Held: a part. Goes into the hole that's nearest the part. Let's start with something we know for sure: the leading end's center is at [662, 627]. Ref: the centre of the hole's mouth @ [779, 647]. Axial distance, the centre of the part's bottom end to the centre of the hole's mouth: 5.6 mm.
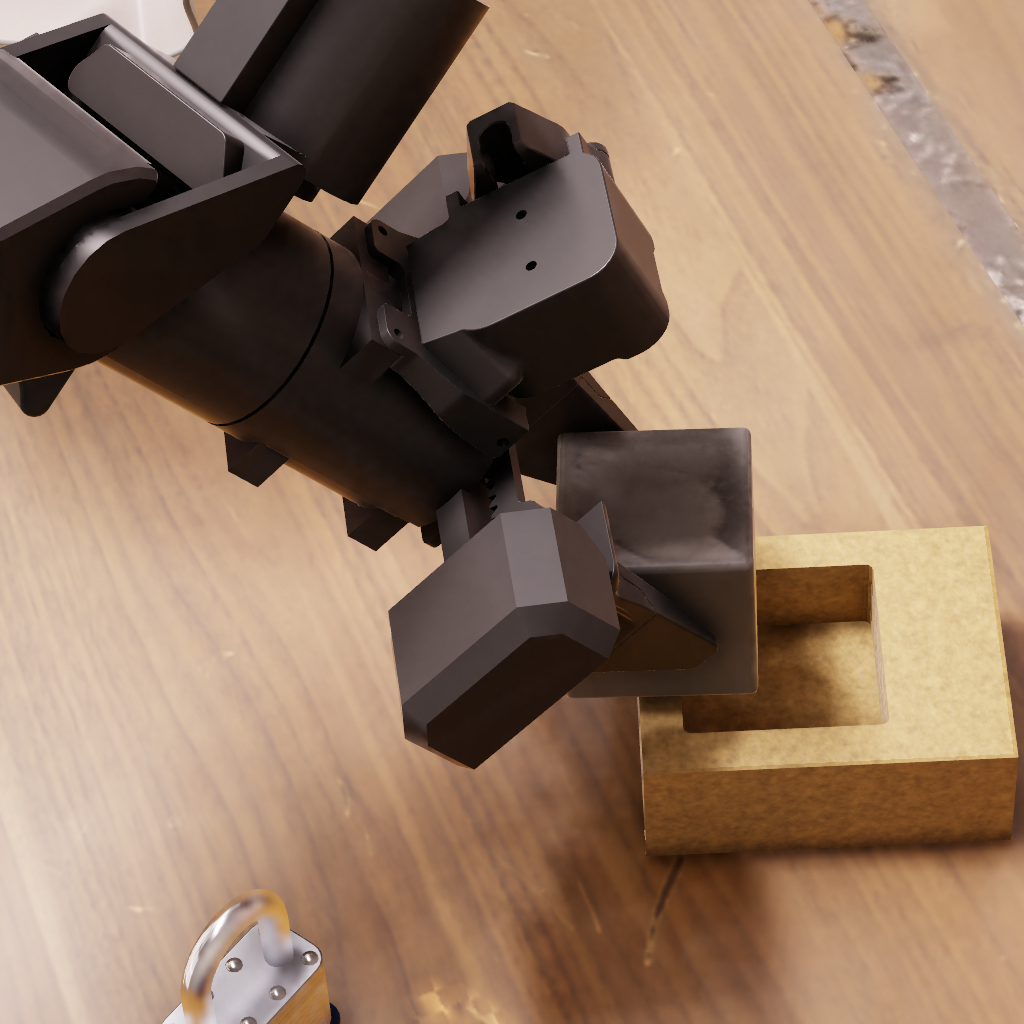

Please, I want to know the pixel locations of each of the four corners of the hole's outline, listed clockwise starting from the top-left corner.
[673, 573], [872, 564], [889, 724], [683, 733]
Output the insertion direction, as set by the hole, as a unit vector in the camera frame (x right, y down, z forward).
[0.04, 0.64, 0.77]
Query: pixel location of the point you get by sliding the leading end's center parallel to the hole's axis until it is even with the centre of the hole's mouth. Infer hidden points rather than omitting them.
[662, 639]
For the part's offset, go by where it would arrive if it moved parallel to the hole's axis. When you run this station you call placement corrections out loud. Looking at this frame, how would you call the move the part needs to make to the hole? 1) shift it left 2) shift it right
2
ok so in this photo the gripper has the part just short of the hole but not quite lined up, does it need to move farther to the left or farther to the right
farther to the right
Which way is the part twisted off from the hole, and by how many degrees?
Clockwise, 3°
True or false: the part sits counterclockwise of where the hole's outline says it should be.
False.
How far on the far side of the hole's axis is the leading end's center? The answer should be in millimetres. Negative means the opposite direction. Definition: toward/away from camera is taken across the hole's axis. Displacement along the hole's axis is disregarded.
+3.0
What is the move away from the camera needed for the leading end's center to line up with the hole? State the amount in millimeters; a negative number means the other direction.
-3.0
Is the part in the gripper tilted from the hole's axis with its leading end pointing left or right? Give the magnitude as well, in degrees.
2 degrees right
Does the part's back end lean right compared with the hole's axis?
No
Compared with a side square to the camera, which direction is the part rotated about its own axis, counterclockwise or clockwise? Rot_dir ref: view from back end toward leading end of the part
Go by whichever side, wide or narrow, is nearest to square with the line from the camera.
Clockwise
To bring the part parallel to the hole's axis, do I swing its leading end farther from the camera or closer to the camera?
Farther
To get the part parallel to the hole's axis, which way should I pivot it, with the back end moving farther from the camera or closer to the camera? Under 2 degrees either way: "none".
Closer
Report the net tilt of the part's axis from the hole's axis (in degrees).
4
